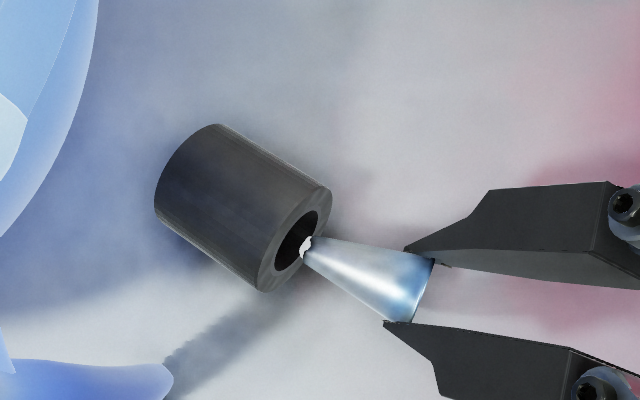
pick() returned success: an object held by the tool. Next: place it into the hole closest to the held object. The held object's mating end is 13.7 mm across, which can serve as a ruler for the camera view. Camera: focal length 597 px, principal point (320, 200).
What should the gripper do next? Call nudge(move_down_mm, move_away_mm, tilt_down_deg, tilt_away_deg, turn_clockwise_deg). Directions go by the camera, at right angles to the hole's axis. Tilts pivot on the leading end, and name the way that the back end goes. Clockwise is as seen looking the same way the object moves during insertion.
nudge(-0.3, -0.1, 11, -8, 0)
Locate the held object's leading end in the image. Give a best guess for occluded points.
(301, 245)
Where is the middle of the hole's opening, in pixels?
(296, 241)
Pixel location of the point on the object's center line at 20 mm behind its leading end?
(378, 277)
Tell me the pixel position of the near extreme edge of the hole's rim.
(286, 234)
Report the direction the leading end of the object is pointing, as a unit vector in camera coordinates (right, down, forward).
[-0.92, -0.36, 0.17]
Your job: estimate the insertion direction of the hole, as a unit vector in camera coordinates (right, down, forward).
[-0.80, -0.50, 0.33]
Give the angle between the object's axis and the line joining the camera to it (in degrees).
80
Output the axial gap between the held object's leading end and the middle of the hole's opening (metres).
0.002
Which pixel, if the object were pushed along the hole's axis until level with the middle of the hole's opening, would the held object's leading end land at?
(296, 242)
